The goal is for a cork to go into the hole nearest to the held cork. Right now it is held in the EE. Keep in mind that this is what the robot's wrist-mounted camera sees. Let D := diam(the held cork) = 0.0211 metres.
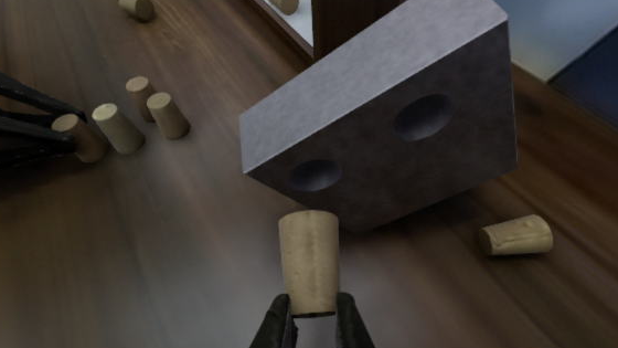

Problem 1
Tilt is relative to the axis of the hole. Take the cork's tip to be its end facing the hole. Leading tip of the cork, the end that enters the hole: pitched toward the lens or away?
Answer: Toward the lens
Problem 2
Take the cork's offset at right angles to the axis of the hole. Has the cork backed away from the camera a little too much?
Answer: No
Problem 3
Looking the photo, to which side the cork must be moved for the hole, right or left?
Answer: Right
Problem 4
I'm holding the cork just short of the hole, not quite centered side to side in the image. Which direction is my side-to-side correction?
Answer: Rightward.
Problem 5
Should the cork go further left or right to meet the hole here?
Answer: right
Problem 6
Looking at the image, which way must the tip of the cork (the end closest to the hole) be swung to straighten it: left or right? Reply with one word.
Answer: left
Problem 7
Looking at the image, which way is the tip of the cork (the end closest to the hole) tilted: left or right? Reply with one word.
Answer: right
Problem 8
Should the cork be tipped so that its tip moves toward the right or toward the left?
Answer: Its tip should move toward the left.
